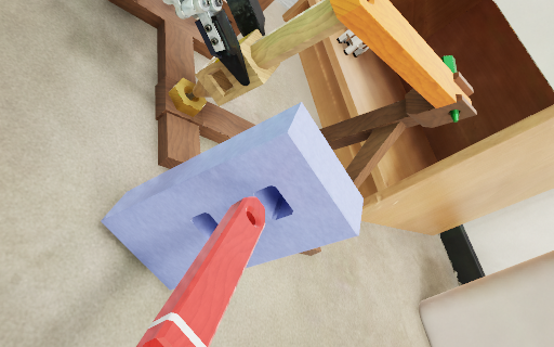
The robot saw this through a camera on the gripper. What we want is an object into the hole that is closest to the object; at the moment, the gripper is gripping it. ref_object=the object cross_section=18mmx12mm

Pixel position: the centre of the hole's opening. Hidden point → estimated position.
[273, 203]
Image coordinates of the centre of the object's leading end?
[253, 206]
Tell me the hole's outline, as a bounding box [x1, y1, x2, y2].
[251, 184, 295, 221]
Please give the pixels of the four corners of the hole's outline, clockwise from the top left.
[251, 193], [273, 184], [295, 213], [272, 221]
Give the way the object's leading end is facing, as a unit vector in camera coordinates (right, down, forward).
[0.20, -0.37, 0.91]
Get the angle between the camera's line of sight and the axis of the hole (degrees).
42 deg
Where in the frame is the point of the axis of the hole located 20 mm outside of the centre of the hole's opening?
[263, 227]
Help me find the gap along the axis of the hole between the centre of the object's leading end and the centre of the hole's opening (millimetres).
12.3 mm
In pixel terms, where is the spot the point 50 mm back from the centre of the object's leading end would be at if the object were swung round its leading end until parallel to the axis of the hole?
[219, 279]
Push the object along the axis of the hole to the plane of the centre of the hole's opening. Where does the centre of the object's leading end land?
[259, 192]
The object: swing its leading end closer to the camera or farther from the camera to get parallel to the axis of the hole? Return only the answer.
Closer
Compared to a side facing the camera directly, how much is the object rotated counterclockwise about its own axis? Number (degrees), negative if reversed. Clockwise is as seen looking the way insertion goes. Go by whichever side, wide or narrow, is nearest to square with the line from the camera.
-26
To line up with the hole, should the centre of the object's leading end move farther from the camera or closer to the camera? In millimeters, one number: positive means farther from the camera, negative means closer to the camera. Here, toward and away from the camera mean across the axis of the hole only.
3.3
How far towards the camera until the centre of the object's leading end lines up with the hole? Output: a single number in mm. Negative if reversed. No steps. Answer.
-3.3
